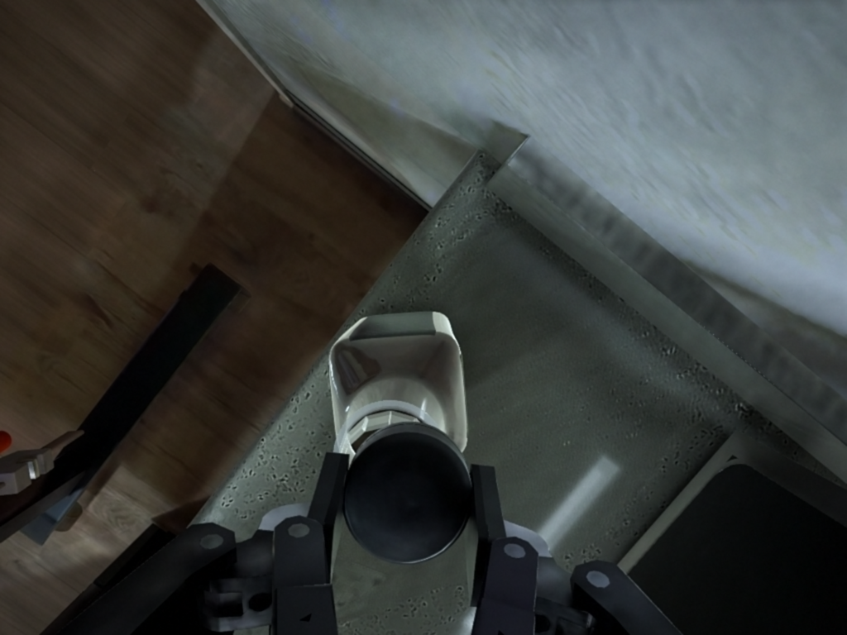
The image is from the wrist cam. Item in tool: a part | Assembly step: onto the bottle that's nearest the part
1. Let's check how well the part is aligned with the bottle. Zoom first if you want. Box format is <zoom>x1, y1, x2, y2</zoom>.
<zoom>300, 370, 530, 600</zoom>
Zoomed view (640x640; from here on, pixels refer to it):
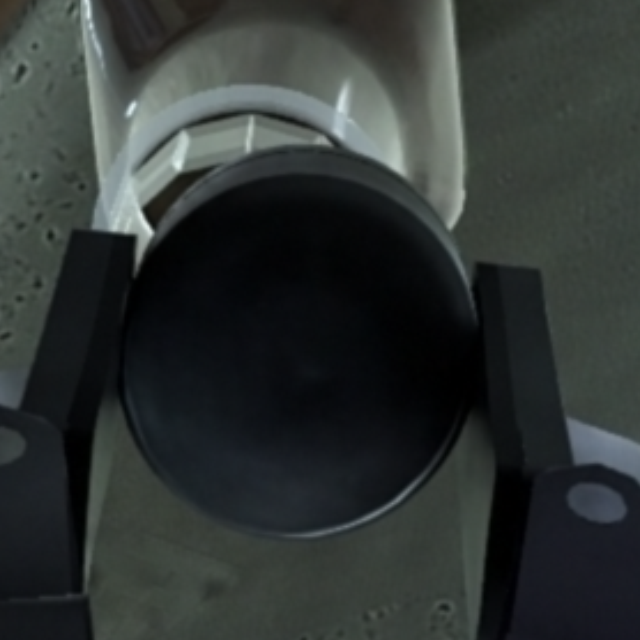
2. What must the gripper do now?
Tilt the part's back end 5 degrees away from the camera, pivoting on its leading end. Shift the part 6.7 mm left and 1.2 mm towards the camera. Then push it straight on.
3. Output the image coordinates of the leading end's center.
(300, 313)
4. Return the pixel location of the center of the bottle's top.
(243, 288)
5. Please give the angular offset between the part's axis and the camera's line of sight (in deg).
16 degrees
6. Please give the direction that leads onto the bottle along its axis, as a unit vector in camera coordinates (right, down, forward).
[-0.01, -0.10, 0.99]
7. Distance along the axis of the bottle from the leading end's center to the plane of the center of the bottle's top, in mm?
3.3 mm
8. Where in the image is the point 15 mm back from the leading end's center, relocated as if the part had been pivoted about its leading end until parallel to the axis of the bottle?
(297, 367)
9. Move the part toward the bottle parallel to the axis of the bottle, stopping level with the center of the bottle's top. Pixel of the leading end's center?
(301, 303)
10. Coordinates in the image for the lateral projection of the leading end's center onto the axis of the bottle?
(242, 298)
